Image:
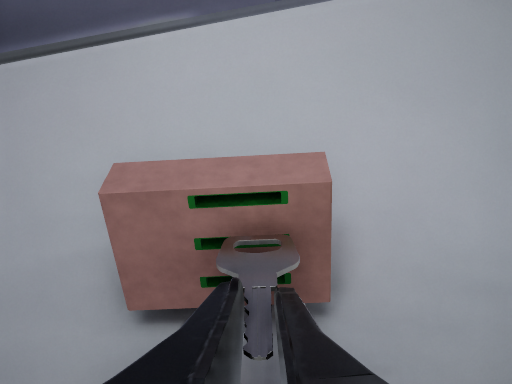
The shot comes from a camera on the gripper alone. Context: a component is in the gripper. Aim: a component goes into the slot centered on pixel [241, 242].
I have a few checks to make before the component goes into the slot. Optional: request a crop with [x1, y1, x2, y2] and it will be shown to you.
[100, 114, 370, 384]
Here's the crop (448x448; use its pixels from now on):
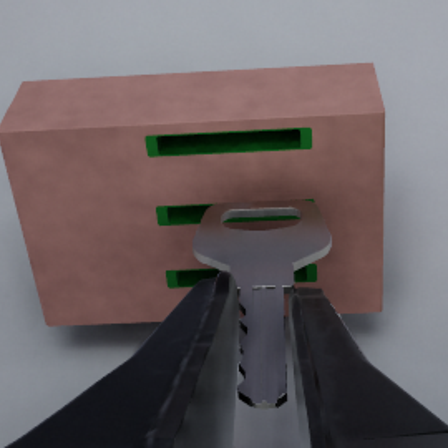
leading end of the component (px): (261, 204)
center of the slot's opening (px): (235, 212)
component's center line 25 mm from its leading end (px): (261, 289)
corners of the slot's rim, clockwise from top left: (166, 207), (303, 200), (304, 217), (168, 224)
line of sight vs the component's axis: 35.2°
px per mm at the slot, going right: 4.9
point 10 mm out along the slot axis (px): (233, 243)
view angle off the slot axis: 36.2°
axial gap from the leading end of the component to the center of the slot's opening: 5.0 mm
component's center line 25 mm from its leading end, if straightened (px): (261, 290)
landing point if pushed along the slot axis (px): (261, 189)
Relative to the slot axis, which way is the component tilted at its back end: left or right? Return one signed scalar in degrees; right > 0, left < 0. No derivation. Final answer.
+0.2
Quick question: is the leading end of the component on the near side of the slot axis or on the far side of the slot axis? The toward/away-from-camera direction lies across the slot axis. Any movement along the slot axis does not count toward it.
near side
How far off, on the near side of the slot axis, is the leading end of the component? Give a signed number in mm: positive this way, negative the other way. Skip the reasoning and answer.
+5.8
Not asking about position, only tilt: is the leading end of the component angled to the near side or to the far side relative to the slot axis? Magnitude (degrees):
0.3° to the far side
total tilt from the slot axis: 0.4°
